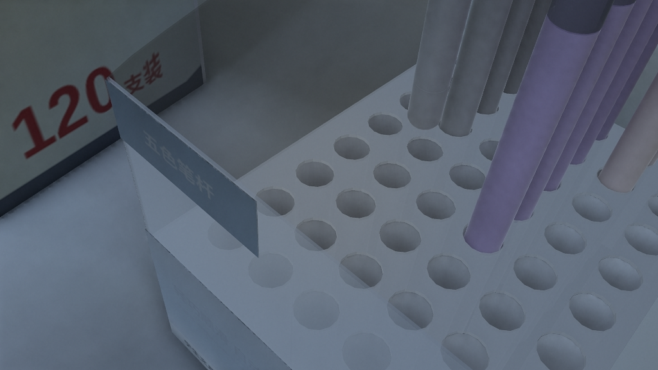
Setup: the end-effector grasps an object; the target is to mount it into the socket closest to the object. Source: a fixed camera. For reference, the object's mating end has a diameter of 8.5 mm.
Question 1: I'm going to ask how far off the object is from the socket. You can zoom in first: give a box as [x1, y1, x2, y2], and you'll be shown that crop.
[310, 10, 500, 200]
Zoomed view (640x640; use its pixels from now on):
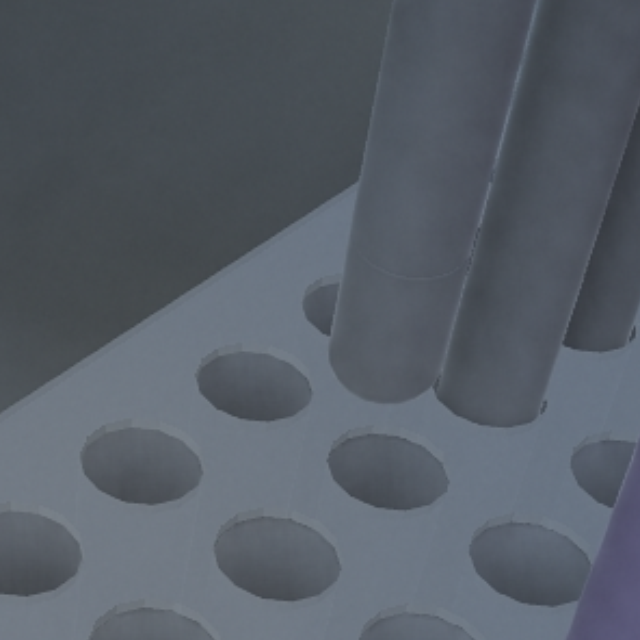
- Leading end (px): (382, 370)
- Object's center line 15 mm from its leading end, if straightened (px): (420, 204)
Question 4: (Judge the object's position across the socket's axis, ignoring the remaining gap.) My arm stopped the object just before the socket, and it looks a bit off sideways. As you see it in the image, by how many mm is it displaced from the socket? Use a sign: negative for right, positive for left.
+2.2 mm
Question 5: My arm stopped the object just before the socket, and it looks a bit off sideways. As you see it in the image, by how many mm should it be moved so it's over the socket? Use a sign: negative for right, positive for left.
-2.2 mm
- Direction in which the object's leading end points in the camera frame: [-0.03, 0.61, 0.79]
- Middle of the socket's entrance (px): (389, 466)
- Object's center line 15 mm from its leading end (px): (416, 216)
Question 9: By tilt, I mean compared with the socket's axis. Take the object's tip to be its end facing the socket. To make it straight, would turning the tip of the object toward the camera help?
Yes
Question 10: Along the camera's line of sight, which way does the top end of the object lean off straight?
Toward the camera
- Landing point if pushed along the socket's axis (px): (360, 463)
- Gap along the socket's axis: 9.6 mm
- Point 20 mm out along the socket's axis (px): (439, 260)
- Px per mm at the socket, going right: 12.9
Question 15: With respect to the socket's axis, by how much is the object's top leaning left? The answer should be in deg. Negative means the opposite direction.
0
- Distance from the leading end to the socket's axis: 2.2 mm
